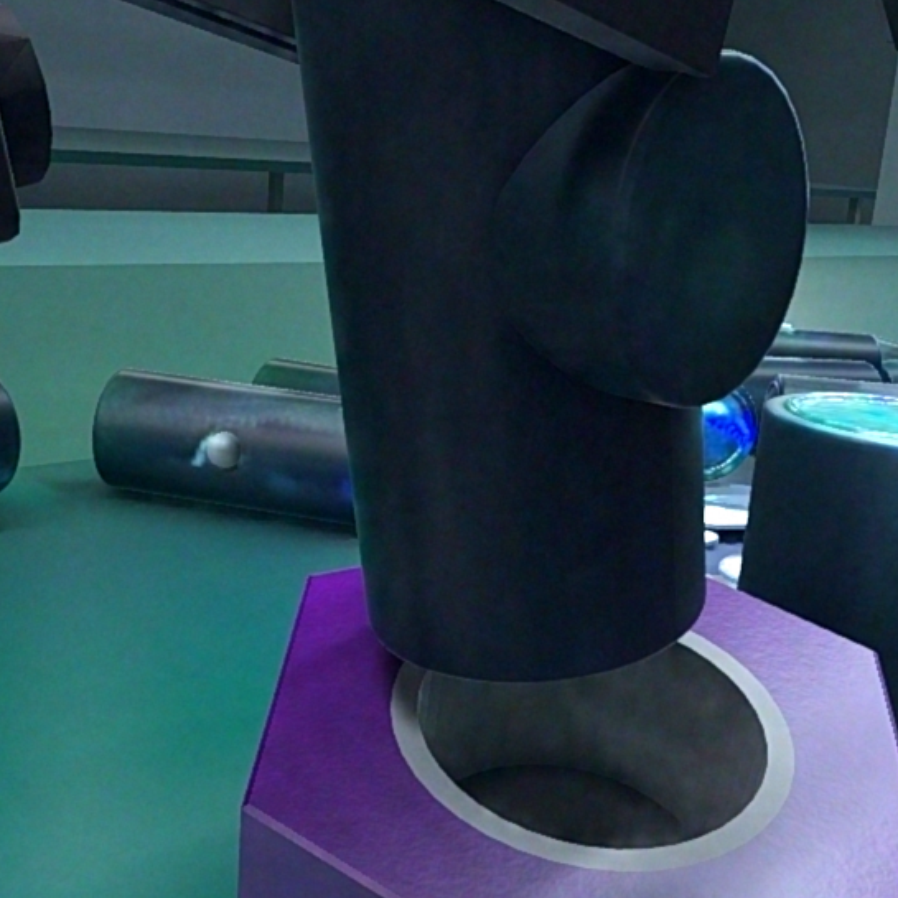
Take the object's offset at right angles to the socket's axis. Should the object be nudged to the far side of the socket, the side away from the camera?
No

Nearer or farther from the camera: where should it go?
nearer

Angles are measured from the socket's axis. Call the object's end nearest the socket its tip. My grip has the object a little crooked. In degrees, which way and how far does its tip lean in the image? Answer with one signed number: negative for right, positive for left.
-13°

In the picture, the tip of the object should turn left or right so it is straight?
left

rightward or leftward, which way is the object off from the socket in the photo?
leftward

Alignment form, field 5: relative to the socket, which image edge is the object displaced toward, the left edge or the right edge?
Left edge

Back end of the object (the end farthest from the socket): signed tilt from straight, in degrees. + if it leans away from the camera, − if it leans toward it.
8°

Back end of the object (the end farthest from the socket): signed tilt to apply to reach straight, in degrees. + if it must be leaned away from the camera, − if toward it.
-8°
